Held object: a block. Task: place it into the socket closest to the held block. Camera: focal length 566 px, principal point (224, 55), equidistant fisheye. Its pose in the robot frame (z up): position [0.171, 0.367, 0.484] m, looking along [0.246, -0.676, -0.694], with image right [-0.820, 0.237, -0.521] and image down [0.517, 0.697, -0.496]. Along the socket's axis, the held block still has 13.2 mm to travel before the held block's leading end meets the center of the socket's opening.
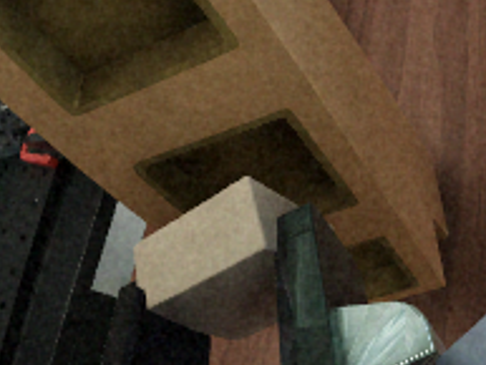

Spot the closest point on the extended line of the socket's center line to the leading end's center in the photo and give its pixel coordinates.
(247, 241)
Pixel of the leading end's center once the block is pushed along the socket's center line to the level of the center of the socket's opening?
(236, 183)
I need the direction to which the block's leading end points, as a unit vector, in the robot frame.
[-0.02, -0.99, -0.12]
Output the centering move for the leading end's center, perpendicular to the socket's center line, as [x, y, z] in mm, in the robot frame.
[-1.4, 0.8, -2.5]
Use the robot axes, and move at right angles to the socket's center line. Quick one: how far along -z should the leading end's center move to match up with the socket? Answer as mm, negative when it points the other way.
2.5
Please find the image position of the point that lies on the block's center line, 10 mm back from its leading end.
(243, 281)
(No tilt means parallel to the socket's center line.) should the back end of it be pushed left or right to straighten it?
left
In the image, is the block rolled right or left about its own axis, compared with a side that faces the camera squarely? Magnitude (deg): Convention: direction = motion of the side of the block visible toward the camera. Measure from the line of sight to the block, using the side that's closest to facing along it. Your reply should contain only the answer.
Left, 34°
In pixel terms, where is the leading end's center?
(234, 237)
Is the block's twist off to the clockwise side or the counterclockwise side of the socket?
counterclockwise
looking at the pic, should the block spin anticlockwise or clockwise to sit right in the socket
clockwise
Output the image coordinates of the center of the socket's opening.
(248, 187)
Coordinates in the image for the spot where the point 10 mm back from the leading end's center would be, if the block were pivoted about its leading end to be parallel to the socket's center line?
(232, 282)
